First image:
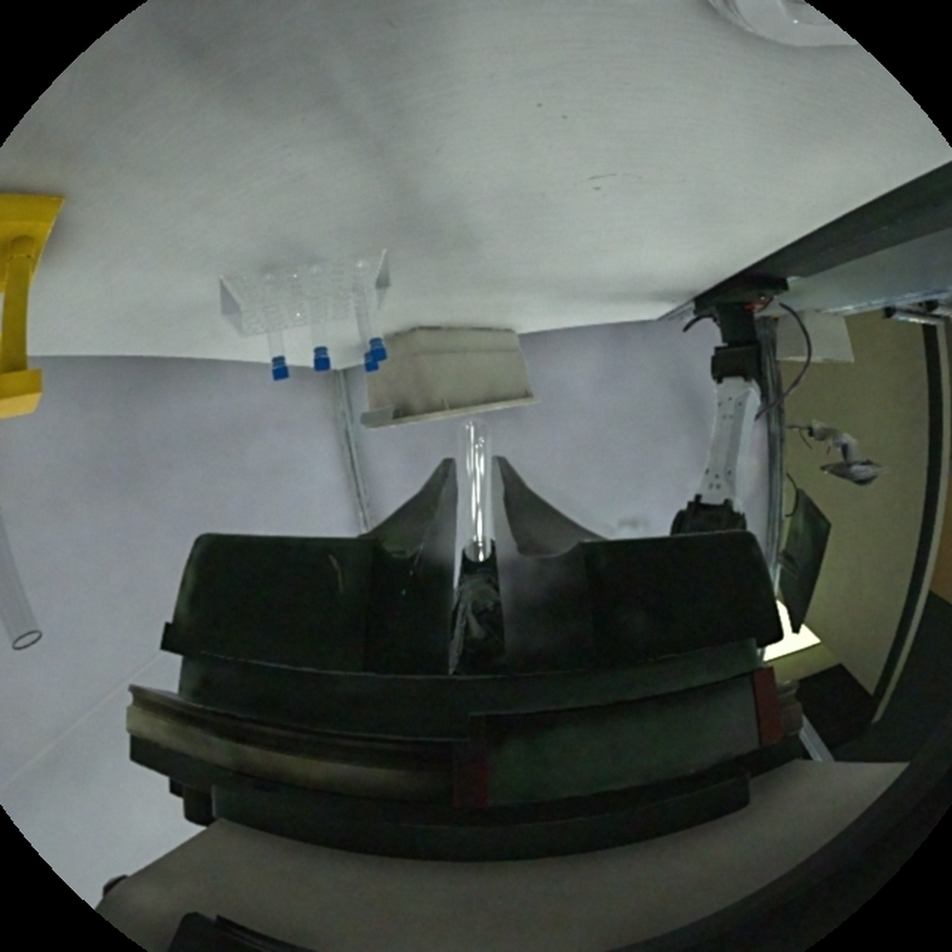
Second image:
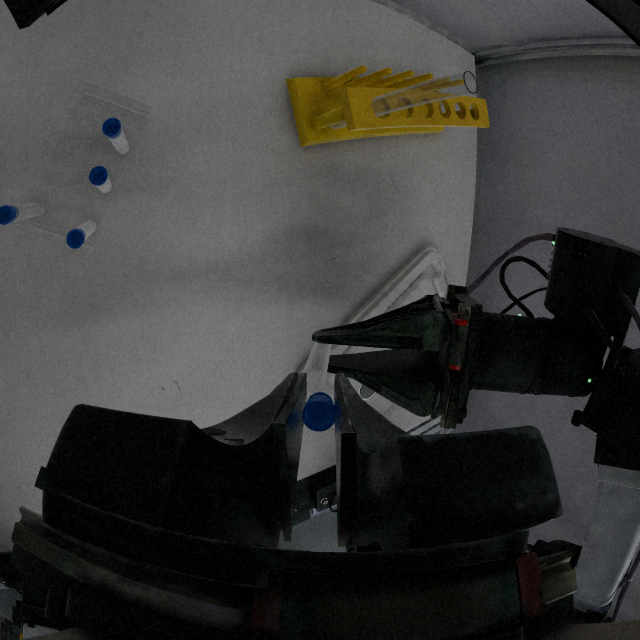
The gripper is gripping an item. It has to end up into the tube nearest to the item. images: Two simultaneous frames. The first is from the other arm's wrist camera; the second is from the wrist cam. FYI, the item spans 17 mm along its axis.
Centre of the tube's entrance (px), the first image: [477, 550]
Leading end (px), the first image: [485, 575]
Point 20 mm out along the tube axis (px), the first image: [478, 571]
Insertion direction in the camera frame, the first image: [-0.02, -0.69, -0.73]
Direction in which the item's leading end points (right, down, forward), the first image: [0.12, -0.71, -0.69]
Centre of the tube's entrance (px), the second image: [312, 381]
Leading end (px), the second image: [320, 402]
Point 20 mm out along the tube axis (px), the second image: [307, 399]
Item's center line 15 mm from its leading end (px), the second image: [318, 415]
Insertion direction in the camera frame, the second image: [0.08, -0.20, 0.98]
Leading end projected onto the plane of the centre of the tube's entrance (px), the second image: [323, 388]
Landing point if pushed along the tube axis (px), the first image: [485, 559]
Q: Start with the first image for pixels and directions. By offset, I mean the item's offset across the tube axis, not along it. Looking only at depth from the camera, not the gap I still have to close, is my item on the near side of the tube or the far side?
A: It's on the near side.
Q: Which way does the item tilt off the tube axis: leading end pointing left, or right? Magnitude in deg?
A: Right, 8°
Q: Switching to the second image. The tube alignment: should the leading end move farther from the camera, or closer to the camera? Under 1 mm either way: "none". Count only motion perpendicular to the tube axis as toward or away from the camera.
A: Closer
